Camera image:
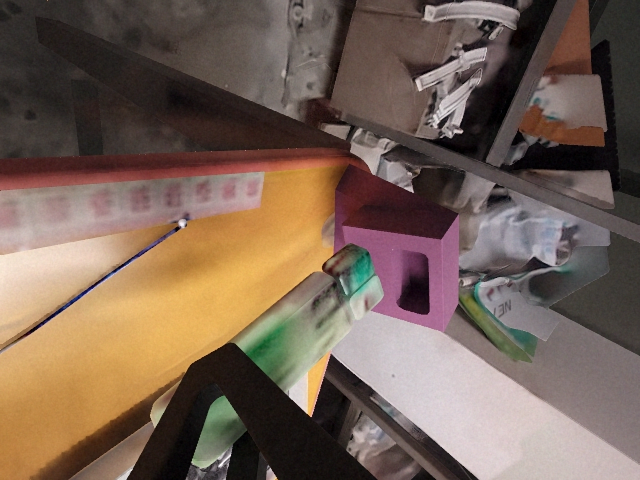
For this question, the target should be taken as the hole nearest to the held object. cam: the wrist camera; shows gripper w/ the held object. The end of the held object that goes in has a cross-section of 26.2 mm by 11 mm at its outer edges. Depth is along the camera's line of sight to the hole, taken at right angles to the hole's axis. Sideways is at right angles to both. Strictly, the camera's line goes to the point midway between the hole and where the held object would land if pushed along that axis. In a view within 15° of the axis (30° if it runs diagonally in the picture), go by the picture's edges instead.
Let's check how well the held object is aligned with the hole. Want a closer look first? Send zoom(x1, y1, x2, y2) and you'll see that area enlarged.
zoom(130, 120, 470, 460)
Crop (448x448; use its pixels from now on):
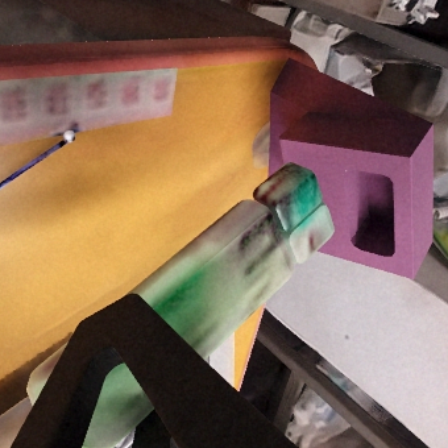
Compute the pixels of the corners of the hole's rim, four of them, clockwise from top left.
(342, 168), (392, 176), (396, 259), (350, 247)
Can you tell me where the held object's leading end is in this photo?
(316, 195)
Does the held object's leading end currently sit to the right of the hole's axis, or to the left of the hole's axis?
Left
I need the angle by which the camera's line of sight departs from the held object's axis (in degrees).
64.2°
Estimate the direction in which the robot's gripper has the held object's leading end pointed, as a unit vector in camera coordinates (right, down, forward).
[0.73, -0.57, 0.38]
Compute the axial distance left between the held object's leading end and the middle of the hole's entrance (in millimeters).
10.5 mm
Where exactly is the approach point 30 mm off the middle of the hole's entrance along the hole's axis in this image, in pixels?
(324, 280)
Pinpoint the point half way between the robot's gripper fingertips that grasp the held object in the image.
(142, 346)
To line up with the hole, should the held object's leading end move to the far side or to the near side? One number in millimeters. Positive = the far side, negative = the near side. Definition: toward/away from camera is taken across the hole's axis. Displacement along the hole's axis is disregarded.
+3.1
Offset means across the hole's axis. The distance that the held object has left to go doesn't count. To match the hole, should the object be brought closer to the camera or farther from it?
Farther
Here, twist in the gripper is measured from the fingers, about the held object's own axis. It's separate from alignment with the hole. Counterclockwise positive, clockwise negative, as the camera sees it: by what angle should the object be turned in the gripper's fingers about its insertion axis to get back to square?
2.7°
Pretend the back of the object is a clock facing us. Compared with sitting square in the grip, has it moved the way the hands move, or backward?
It has moved the way the hands move, 2.7°.
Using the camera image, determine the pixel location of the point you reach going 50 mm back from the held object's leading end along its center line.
(181, 316)
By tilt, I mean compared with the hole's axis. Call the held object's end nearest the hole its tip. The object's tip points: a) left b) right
b
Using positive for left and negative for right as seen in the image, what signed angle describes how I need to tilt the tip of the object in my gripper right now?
8.0°
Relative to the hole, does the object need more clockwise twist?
Yes.
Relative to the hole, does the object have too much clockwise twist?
No.
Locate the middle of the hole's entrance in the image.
(369, 214)
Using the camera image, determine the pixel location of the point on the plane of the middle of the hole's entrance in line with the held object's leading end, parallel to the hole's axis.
(332, 177)
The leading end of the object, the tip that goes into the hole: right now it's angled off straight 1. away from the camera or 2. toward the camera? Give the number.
2
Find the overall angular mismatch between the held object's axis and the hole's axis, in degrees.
19.8°
